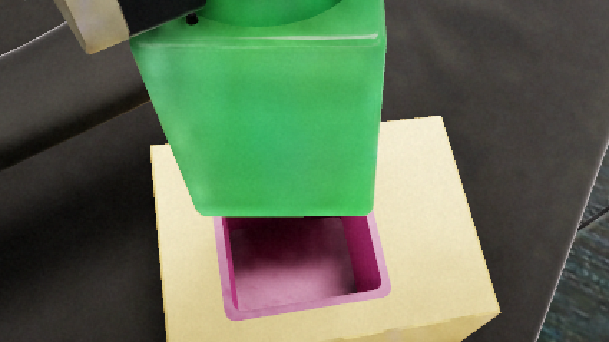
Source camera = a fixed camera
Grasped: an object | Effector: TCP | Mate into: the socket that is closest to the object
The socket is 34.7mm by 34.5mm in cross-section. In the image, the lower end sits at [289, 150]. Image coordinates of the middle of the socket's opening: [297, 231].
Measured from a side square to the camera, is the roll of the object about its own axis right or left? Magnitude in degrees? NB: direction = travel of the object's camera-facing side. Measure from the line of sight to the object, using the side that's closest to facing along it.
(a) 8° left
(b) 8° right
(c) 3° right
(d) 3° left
a
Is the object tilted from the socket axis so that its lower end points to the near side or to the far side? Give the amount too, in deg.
near side, 9°
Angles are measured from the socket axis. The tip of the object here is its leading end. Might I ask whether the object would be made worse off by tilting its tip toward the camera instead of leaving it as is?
Yes
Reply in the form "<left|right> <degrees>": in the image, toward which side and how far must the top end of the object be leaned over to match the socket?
right 6
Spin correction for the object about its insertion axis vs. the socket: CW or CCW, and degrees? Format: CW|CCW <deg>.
CCW 11
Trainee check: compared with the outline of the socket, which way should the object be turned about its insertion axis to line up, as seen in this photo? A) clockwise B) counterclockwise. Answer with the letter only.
B
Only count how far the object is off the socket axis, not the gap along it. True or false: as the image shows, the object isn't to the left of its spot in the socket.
False
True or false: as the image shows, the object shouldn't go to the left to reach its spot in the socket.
True
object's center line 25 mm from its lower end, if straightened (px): [291, 58]
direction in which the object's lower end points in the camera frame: [0.00, 0.50, 0.86]
